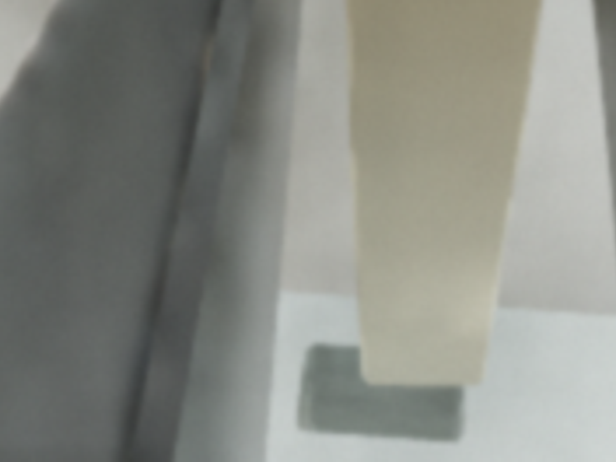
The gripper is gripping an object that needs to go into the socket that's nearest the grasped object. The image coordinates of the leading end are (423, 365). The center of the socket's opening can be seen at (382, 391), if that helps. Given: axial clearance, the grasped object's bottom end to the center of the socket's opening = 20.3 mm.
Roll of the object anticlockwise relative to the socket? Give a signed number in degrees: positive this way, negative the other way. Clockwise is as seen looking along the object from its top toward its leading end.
+4

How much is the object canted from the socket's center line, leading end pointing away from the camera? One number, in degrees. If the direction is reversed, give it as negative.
+2

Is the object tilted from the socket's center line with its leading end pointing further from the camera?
yes

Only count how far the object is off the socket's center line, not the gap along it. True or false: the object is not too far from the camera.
True

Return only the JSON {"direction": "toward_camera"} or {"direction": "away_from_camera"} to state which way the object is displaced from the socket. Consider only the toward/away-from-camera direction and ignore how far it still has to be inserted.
{"direction": "toward_camera"}

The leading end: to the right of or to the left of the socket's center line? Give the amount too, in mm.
right, 3 mm

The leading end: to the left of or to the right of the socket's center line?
right

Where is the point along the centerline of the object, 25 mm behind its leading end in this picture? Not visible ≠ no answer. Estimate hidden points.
(427, 256)

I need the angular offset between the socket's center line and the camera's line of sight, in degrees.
18°

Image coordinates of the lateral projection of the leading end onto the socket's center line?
(382, 308)

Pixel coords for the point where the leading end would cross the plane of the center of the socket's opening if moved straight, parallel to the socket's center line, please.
(420, 445)
